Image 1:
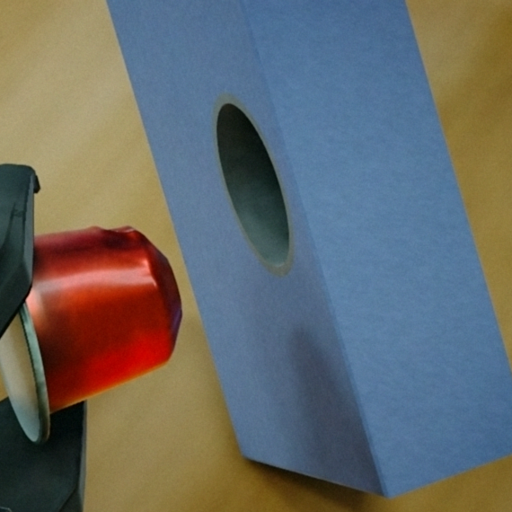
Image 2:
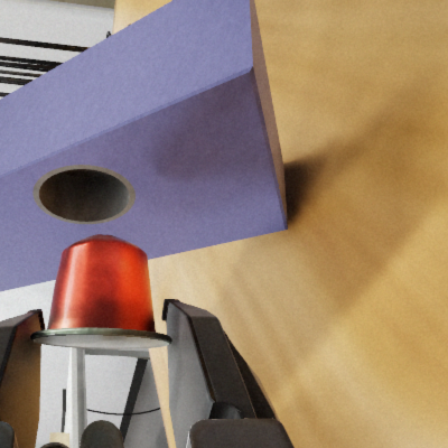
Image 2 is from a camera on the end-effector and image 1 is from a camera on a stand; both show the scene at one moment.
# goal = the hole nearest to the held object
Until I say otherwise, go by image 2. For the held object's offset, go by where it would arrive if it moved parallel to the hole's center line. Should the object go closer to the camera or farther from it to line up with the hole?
Farther

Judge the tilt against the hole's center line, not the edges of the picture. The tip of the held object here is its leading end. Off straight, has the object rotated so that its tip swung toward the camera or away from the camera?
Toward the camera

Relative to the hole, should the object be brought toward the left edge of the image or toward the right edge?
It should be brought toward the left edge.

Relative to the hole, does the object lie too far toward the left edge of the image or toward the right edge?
It lies too far toward the right edge.

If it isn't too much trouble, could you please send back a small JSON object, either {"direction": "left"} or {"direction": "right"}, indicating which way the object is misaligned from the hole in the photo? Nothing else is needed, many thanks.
{"direction": "right"}
